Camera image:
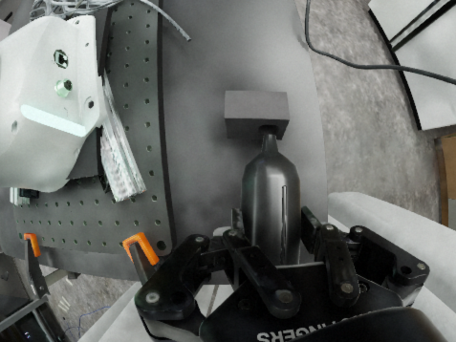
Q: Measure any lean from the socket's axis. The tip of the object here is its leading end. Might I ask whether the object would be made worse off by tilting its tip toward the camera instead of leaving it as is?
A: Yes
